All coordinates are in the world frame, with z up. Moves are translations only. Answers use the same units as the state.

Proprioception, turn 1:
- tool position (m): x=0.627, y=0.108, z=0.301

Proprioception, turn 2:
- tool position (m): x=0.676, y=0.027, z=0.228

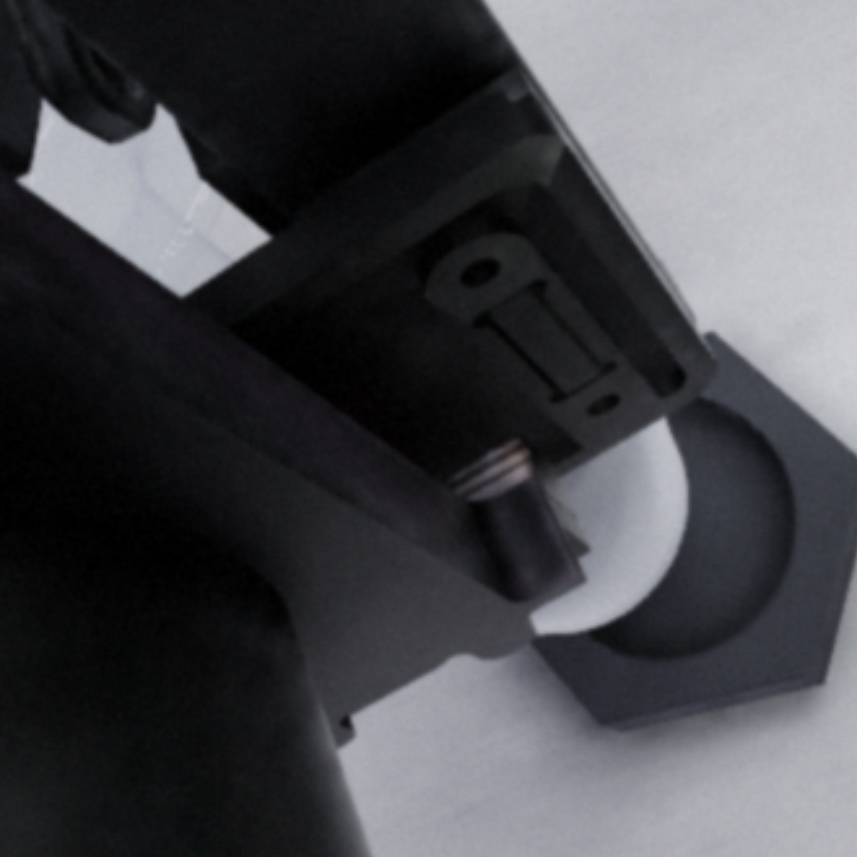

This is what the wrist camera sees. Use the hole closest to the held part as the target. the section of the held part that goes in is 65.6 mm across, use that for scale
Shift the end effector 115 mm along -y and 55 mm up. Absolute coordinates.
x=0.676, y=-0.088, z=0.283
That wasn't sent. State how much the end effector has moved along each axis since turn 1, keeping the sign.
x=0.049, y=-0.081, z=-0.073
